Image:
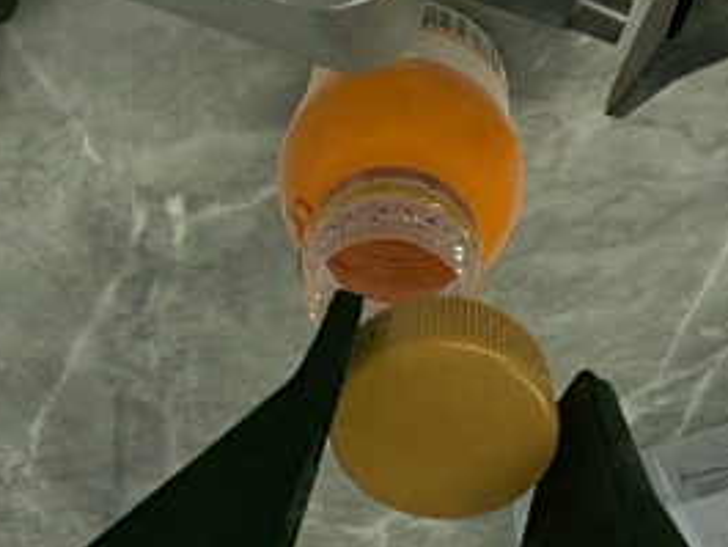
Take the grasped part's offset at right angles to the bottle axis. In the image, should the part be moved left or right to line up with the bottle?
Left

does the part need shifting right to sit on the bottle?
no

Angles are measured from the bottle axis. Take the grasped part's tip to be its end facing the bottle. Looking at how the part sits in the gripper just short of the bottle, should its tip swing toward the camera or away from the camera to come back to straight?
Its tip should swing 7° toward the camera.

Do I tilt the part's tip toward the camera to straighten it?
Yes.

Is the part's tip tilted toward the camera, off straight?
No.

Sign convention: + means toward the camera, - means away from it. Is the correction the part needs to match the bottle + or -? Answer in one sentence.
The correction is +.

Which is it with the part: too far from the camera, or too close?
Too far from the camera, 5.1 mm.
